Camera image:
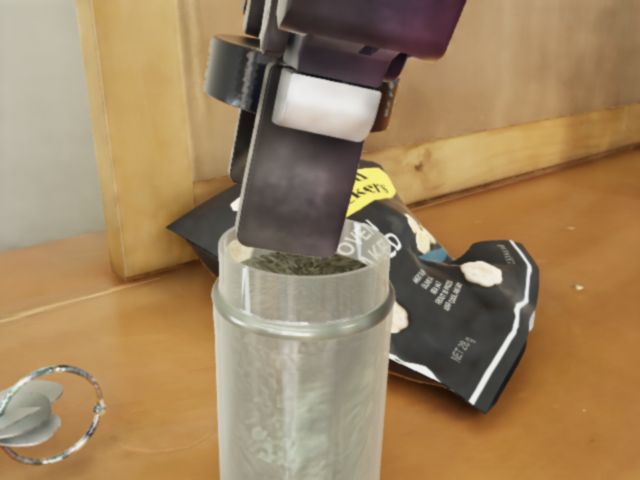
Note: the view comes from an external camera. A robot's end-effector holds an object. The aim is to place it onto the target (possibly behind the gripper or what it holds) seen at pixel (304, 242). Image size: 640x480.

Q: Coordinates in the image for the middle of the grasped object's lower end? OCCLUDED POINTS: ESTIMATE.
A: [297, 107]
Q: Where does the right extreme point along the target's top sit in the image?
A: [390, 243]
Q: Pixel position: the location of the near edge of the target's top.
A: [304, 278]
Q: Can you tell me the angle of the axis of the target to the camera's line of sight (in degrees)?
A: 69 degrees
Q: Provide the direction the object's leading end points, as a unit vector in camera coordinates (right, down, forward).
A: [-0.21, 0.92, 0.33]
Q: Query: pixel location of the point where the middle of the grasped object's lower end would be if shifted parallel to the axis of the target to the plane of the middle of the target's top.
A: [295, 221]
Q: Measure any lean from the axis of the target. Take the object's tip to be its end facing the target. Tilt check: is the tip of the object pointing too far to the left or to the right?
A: left
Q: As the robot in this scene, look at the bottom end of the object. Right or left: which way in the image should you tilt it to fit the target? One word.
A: right
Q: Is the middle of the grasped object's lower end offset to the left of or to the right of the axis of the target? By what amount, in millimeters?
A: Left, 2.4 mm
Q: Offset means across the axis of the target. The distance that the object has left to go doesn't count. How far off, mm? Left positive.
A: 2.4 mm
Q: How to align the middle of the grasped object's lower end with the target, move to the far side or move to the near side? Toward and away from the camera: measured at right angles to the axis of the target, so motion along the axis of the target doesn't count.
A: Near side
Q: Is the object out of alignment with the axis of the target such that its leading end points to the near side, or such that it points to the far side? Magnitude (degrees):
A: Near side, 1 degree
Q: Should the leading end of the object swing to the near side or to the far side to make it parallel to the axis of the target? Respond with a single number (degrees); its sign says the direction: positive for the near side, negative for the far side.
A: -1
